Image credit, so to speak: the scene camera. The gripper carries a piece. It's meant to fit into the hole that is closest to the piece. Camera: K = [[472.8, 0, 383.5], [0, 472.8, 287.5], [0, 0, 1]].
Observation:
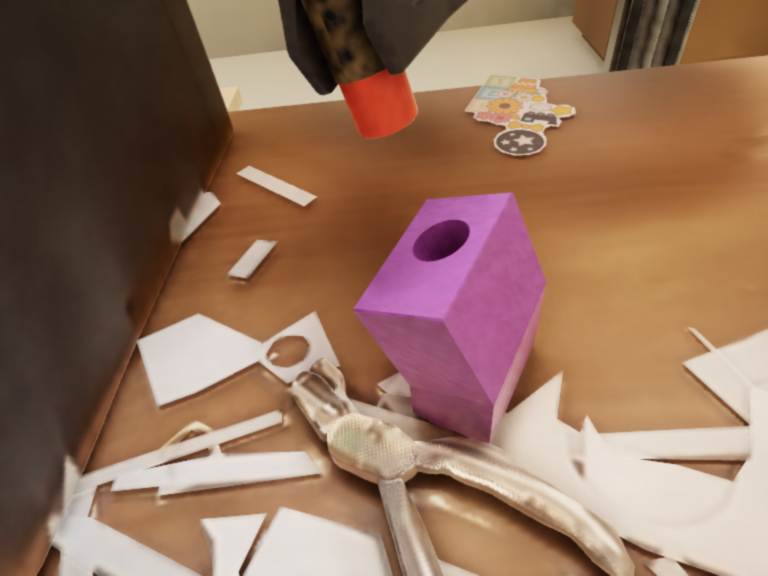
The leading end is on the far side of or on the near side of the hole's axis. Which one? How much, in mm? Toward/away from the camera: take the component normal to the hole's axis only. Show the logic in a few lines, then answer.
Leading end at (389, 124), hole at (440, 239)
Gap along the axis ≈ 37.5 mm
Pushed straight in, it lands at (442, 229)
Its miss has a component of 8.7 px to the far side
Scale that way ≈ 1.78 px/mm
Offset = 8.7 / 1.78 = 4.9 mm
Answer: far side, 4.9 mm
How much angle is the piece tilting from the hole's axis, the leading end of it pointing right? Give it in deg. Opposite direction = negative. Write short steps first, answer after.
Leading end at (389, 124)
20 mm back along its center line: (360, 47)
If it were straight, that would be at (352, 52)
The difference has a component of 9.6 px right
At about 4.19 px/mm, that's 9.6 / 4.19 = 2.3 mm
Its tail end leans asin(2.3 / 20) = 7° that way, so its leading end points left
Answer: -7
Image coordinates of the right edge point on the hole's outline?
(468, 225)
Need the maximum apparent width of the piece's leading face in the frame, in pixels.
64 px
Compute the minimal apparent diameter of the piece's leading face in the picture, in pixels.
21 px
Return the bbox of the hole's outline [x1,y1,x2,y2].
[412, 219, 469, 261]
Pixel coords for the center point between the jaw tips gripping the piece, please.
(345, 65)
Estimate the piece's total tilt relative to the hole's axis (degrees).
7°
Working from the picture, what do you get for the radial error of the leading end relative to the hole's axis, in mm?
5.3 mm
